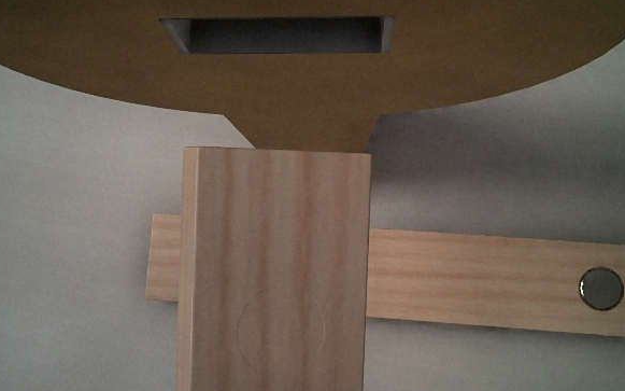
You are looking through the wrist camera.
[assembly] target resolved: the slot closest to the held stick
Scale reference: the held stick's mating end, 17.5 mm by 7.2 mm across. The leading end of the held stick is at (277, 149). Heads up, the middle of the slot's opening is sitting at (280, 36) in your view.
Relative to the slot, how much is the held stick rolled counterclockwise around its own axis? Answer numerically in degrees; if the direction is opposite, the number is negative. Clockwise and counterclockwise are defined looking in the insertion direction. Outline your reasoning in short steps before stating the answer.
Across its leading end, its midline runs from (189, 145) to (358, 153)
Matched to the slot, that would run from (190, 146) to (366, 153)
So it's rolled about 23° clockwise
So: -23
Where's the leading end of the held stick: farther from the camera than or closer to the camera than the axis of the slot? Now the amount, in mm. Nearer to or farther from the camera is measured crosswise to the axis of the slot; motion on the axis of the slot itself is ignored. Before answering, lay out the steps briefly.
Leading end at (277, 149), slot at (280, 36)
Gap along the axis ≈ 10.9 mm
Pushed straight in, it lands at (279, 43)
Its miss has a component of 7.0 px farther from the camera
Scale that way ≈ 3.35 px/mm
Offset = 7.0 / 3.35 = 2.1 mm
So: Farther, 2.1 mm
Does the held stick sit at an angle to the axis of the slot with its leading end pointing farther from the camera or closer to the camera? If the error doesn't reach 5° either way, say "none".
Closer
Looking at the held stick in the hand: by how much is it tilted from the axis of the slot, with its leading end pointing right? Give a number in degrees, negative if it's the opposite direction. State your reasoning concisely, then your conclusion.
Leading end at (277, 149)
20 mm back along its center line: (269, 350)
If it were straight, that would be at (272, 356)
The difference has a component of 3.9 px left
At about 10.27 px/mm, that's 3.9 / 10.27 = 0.4 mm
Its tail end leans asin(0.4 / 20) = 1° that way, so its leading end points right
So: 1
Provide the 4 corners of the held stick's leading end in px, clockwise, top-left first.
(182, 146), (197, 145), (373, 153), (345, 153)
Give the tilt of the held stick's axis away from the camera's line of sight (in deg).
89°
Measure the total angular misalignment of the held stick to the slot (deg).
10°
